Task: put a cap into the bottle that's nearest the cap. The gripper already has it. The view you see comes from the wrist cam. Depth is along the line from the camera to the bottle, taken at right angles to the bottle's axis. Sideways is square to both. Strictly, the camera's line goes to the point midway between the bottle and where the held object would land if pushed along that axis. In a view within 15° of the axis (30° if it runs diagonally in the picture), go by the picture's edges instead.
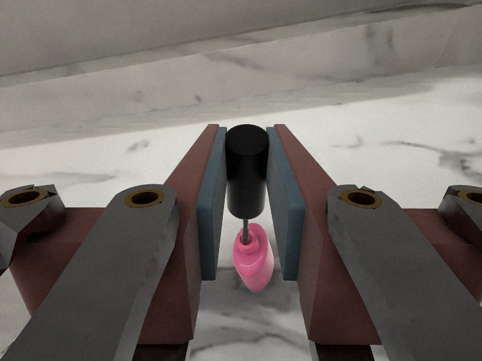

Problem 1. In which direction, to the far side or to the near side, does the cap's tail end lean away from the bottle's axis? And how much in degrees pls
Far side, 2 degrees
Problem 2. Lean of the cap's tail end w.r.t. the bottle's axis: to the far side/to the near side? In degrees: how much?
Far side, 2 degrees
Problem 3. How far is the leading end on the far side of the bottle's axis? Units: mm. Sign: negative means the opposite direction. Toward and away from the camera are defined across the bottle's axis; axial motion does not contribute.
-1.5
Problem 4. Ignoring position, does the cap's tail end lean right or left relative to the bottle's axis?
Right
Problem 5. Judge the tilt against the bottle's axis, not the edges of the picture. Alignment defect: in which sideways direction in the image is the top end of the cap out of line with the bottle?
Right
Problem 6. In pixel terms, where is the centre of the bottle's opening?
[246, 239]
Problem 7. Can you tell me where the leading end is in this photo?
[245, 239]
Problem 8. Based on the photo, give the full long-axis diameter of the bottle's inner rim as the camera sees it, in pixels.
13 px
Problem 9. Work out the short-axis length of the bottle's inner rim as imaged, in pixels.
12 px
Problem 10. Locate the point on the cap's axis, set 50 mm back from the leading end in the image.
[246, 179]
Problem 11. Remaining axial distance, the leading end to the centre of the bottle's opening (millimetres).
3.0 mm
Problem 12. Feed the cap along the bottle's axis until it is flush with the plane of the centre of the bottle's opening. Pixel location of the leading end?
[246, 241]
